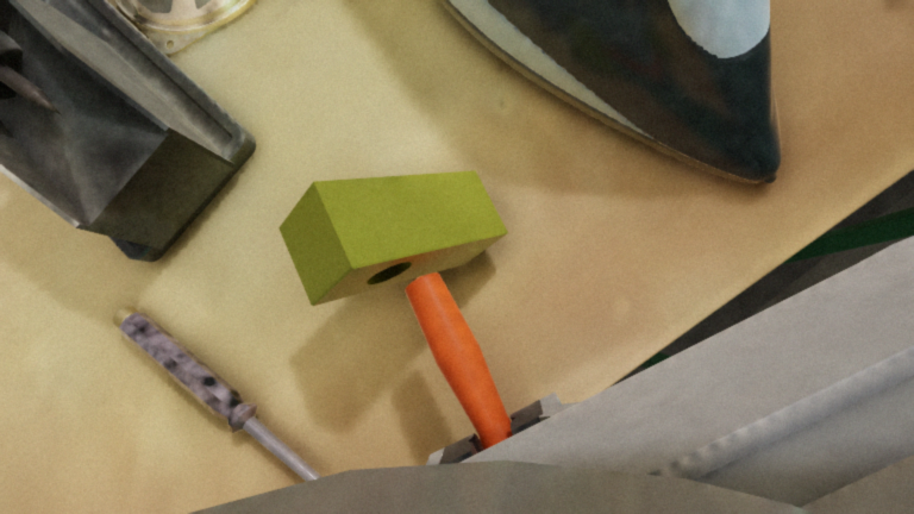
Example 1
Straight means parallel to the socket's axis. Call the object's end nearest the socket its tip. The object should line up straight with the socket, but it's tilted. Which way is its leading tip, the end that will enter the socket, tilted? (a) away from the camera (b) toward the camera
a
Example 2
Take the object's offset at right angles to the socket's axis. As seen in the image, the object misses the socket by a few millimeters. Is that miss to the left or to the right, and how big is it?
To the right, 7.9 mm
